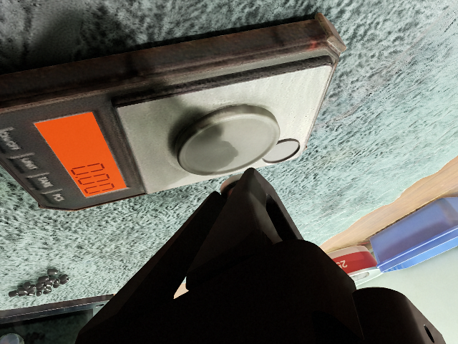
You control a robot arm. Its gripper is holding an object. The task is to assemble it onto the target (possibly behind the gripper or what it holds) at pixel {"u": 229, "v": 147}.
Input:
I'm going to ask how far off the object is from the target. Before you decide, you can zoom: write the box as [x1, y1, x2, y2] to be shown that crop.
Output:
[130, 0, 340, 210]
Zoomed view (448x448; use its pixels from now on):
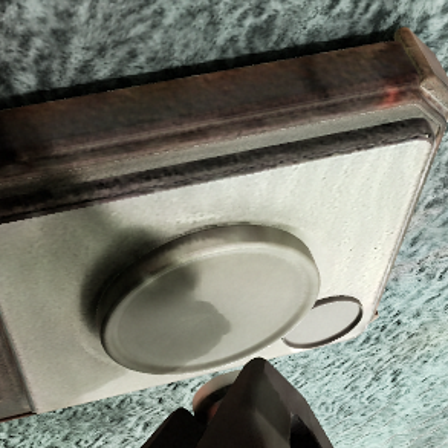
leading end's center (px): [233, 394]
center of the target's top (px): [212, 314]
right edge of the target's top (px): [320, 277]
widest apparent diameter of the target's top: 230 px
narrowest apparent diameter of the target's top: 117 px
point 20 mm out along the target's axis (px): [241, 400]
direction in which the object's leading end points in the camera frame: [-0.24, -0.78, 0.58]
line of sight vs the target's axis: 60 degrees
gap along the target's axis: 17.1 mm
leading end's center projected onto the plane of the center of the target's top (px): [209, 322]

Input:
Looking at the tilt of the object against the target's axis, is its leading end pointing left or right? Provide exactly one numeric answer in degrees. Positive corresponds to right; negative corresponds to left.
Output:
1

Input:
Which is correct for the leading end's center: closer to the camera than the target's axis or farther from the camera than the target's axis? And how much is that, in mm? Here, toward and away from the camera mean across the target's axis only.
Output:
farther, 2.6 mm

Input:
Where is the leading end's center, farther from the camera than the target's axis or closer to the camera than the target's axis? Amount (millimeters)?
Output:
farther, 2.6 mm

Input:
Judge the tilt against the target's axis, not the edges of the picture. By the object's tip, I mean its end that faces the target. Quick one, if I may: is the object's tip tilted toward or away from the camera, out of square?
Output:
Away

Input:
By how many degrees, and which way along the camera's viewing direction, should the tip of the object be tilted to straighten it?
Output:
8° toward the camera
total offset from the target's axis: 2.8 mm
